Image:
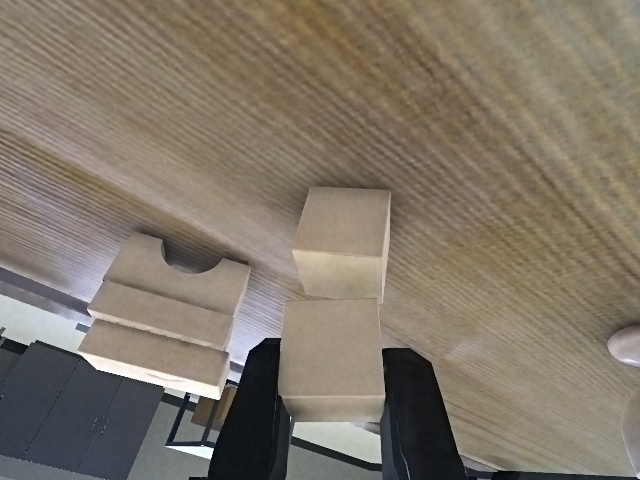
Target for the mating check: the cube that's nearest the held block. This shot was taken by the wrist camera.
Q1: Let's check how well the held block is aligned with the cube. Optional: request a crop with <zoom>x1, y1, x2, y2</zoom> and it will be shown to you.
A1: <zoom>220, 190, 450, 420</zoom>
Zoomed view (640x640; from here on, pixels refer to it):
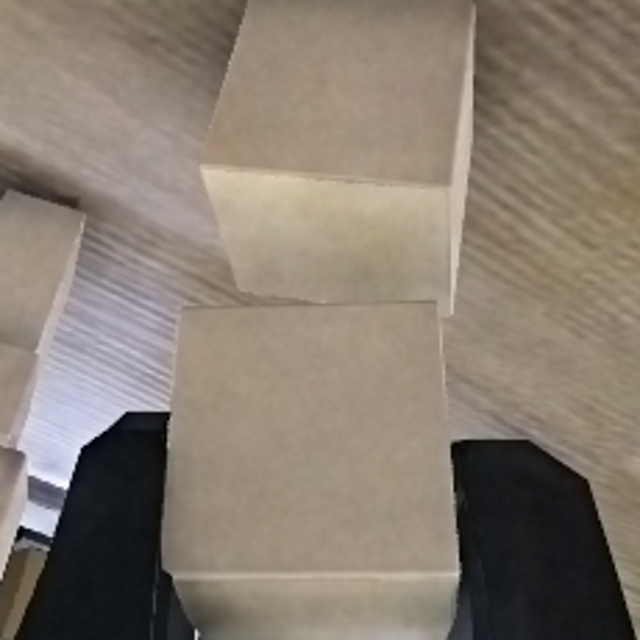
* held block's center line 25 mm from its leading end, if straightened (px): (277, 566)
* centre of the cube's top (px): (332, 248)
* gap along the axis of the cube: 12.3 mm
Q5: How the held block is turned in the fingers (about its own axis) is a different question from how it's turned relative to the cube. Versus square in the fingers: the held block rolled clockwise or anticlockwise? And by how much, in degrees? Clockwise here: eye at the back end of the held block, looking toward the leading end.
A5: anticlockwise, 5°
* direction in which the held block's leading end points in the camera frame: [0.03, -0.80, 0.60]
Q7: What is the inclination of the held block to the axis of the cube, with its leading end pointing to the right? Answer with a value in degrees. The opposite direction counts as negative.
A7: -10
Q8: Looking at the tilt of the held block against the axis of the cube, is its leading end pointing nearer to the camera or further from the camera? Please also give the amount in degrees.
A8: further, 1°
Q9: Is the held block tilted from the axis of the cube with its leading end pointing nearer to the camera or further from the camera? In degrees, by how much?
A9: further, 1°
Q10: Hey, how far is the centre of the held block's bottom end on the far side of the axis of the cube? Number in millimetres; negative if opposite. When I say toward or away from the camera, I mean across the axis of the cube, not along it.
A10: 4.9
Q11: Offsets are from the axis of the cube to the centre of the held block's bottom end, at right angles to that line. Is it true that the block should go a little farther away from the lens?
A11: No
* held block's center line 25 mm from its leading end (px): (316, 570)
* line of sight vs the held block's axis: 64°
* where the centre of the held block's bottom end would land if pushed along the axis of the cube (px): (333, 268)
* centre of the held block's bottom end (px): (317, 355)
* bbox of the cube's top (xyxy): [194, 167, 453, 319]
